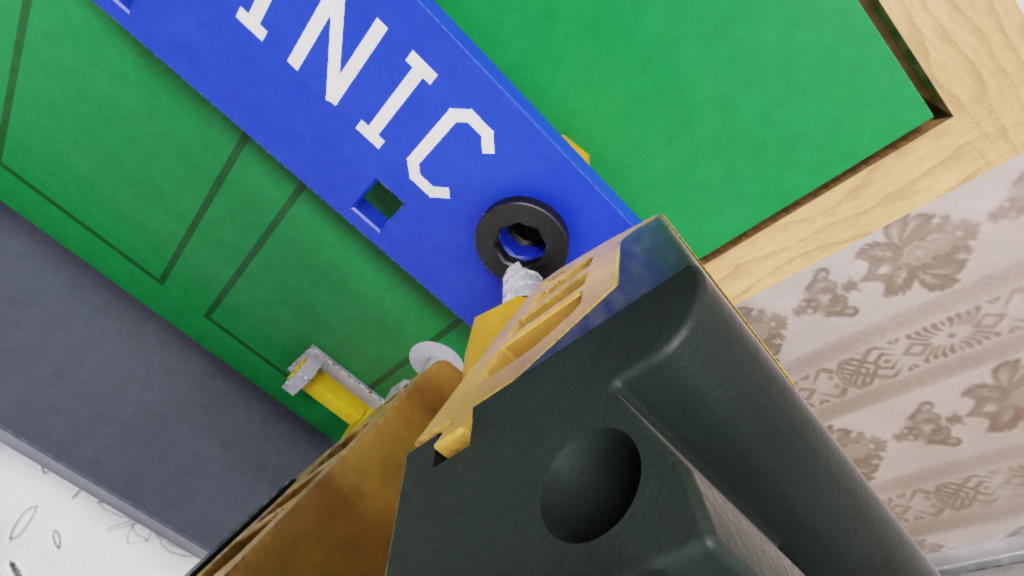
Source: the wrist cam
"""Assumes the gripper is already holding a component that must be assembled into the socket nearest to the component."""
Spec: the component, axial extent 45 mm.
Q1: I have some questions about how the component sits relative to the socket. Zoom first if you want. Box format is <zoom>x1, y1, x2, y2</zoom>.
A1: <zoom>470, 160, 610, 300</zoom>
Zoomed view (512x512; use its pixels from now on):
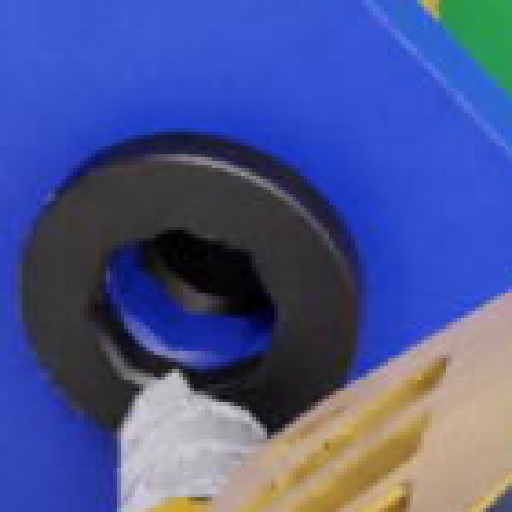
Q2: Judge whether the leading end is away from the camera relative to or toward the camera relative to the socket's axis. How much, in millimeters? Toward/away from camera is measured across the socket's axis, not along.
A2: away, 6.9 mm
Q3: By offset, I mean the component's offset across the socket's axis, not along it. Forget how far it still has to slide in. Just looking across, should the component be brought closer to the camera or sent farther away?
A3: closer
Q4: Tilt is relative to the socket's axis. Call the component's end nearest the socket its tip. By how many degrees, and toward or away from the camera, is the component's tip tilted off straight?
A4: 8 degrees, away from the camera.
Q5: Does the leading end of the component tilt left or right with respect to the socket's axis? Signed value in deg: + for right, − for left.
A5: -12
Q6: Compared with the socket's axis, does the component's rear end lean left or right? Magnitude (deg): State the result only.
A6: right, 12°
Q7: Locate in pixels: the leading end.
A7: (191, 429)
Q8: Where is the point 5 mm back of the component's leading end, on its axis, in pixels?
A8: (193, 467)
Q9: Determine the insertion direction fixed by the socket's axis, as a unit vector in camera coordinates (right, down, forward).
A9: [0.23, -0.57, 0.79]
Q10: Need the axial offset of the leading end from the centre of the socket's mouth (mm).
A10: 2.3 mm
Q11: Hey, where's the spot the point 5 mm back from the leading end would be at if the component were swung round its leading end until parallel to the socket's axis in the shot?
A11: (175, 470)
